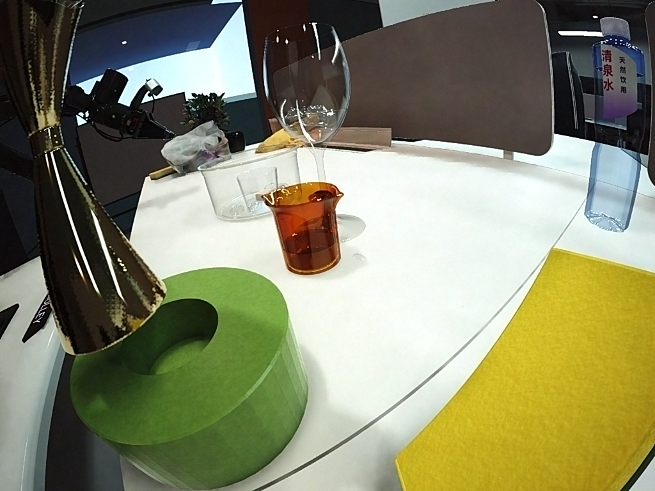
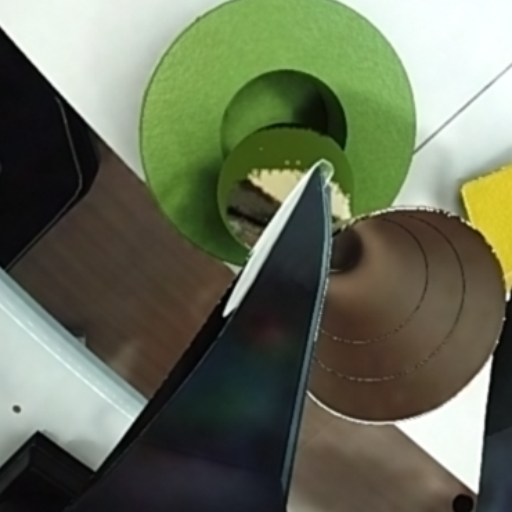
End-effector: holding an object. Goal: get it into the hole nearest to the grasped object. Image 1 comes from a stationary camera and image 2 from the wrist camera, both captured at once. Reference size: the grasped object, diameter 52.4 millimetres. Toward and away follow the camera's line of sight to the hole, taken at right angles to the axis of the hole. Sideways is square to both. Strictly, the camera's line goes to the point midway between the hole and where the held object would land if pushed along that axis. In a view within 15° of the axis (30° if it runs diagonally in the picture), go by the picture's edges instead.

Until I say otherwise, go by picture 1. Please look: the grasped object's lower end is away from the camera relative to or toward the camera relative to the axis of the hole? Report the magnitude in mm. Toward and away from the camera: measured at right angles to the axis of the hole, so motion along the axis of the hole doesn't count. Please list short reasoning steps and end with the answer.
Picture 1: leading end at (112, 313), hole at (166, 332)
Picture 2: leading end at (286, 192), hole at (284, 134)
Let g be the gap along the axis, d the offset away from picture 1's camera, and s the offset to the right in picture 1
s ≈ -17.6 mm
In picture 1 it looks 17.4 mm out along the axis: 0.84 g + 0.54 d + 0.04 s = 17.4
In picture 2 it looks 12.4 mm out along the axis: 0.27 g - 0.96 d - 0.01 s = 12.4
Solving: g = 25.2 mm, d = -5.7 mm
Final answer: 5.7 mm toward
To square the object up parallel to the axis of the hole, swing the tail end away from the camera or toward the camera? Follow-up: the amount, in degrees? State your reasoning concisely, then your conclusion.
If it were straight, the object would be seen about 65° from end-on
It's seen about 70° from end-on
Its tail end leans 70 - 65 = 5° away from the camera, so its leading end points toward the camera
Final answer: 5 degrees toward
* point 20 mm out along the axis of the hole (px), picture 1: (148, 298)
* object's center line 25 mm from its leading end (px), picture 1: (84, 258)
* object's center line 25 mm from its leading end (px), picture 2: (299, 206)
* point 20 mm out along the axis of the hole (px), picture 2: (296, 142)
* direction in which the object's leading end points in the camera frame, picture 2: [-0.31, -0.27, 0.91]
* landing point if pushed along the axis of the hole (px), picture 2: (273, 177)
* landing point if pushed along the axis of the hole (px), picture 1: (140, 357)
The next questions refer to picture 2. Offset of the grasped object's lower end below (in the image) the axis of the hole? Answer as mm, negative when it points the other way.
17.6
